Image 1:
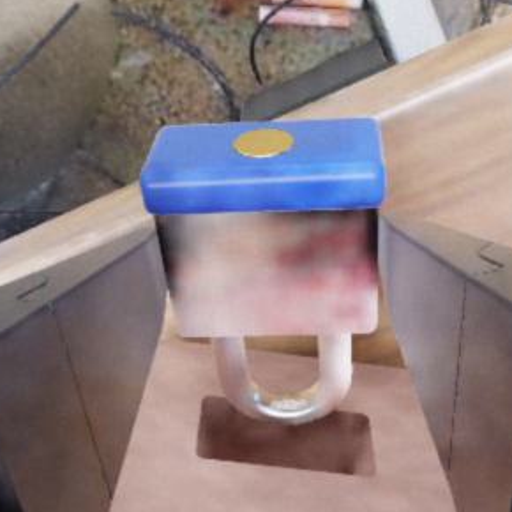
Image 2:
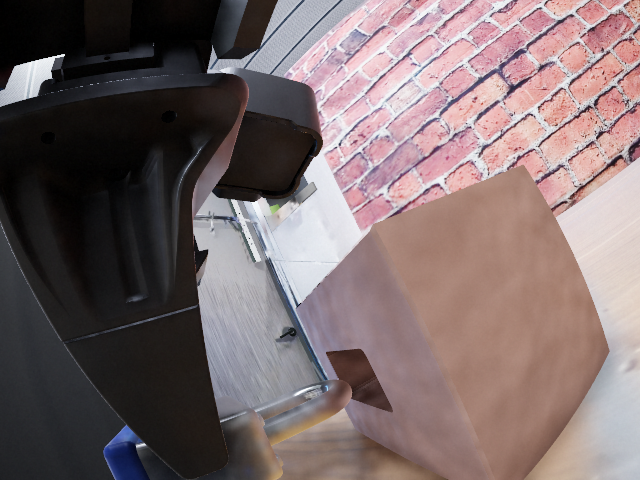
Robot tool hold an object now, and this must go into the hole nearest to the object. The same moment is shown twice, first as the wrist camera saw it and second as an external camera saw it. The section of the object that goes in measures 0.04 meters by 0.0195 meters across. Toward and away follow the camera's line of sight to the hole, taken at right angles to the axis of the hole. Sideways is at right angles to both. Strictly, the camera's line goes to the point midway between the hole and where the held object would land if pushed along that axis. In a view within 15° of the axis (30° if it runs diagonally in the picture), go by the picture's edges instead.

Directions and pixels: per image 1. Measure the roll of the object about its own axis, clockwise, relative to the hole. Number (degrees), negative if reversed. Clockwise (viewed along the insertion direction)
2.2
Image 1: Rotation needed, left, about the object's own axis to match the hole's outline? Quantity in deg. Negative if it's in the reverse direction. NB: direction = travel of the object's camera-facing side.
-2.2
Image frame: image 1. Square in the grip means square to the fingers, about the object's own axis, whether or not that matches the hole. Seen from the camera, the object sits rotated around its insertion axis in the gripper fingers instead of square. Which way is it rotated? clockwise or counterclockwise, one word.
clockwise
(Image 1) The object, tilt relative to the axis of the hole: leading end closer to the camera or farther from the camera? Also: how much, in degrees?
Farther, 5.7°
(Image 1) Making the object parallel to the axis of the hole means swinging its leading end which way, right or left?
Left
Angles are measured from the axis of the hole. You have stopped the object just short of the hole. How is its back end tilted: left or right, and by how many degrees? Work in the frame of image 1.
Left, 11.7°
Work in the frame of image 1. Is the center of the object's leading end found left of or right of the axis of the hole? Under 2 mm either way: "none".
none
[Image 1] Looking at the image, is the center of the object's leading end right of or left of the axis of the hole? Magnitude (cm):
0.0 cm
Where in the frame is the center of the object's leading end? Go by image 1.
(288, 420)
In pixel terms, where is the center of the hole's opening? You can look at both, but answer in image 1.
(286, 434)
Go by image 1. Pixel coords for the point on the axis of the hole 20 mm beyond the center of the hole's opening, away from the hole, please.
(300, 369)
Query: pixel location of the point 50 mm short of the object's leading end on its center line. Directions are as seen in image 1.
(272, 240)
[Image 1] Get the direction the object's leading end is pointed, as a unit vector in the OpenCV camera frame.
[0.07, 0.79, 0.61]
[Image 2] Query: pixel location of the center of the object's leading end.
(344, 385)
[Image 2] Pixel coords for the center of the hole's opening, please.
(353, 378)
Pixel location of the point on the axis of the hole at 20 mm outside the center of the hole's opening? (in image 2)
(300, 406)
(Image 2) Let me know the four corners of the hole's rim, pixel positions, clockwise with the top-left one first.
(324, 351), (362, 348), (395, 413), (348, 397)
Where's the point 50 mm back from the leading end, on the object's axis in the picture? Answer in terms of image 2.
(197, 447)
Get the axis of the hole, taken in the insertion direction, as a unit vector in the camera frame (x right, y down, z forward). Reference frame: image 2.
[0.87, -0.34, 0.35]
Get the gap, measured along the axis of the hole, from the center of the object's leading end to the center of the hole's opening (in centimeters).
0.4 cm
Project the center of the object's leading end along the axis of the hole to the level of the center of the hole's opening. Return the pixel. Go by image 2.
(354, 379)
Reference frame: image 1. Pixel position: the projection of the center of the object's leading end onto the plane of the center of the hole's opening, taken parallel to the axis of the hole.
(285, 432)
